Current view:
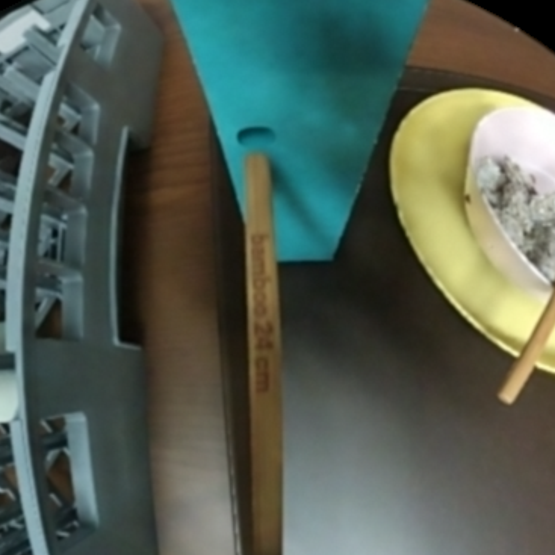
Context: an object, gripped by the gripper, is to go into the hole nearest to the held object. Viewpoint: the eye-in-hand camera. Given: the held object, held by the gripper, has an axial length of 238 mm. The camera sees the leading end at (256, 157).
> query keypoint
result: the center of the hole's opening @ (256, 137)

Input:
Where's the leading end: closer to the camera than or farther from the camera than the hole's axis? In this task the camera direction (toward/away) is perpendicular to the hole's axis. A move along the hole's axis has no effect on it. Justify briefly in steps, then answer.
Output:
Leading end at (256, 157), hole at (256, 137)
Gap along the axis ≈ 1.4 mm
Pushed straight in, it lands at (256, 153)
Its miss has a component of 16.6 px farther from the camera
Scale that way ≈ 1.95 px/mm
Offset = 16.6 / 1.95 = 8.5 mm
Final answer: Farther

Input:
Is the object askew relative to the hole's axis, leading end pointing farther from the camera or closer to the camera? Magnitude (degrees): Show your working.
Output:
Leading end at (256, 157)
50 mm back along its center line: (263, 312)
If it were straight, that would be at (266, 314)
The difference has a component of 2.0 px closer to the camera
At about 0.74 px/mm, that's 2.0 / 0.74 = 2.7 mm
Its back end leans asin(2.7 / 50) = 3° that way, so its leading end points farther from the camera
Final answer: Farther, 3°

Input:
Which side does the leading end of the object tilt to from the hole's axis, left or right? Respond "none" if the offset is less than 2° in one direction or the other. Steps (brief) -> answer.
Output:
Leading end at (256, 157)
50 mm back along its center line: (263, 312)
If it were straight, that would be at (266, 314)
The difference has a component of 2.8 px left
At about 3.96 px/mm, that's 2.8 / 3.96 = 0.7 mm
Its back end leans asin(0.7 / 50) = 1° that way, so its leading end points right
Final answer: none

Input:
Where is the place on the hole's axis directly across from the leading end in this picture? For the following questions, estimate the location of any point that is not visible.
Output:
(256, 140)
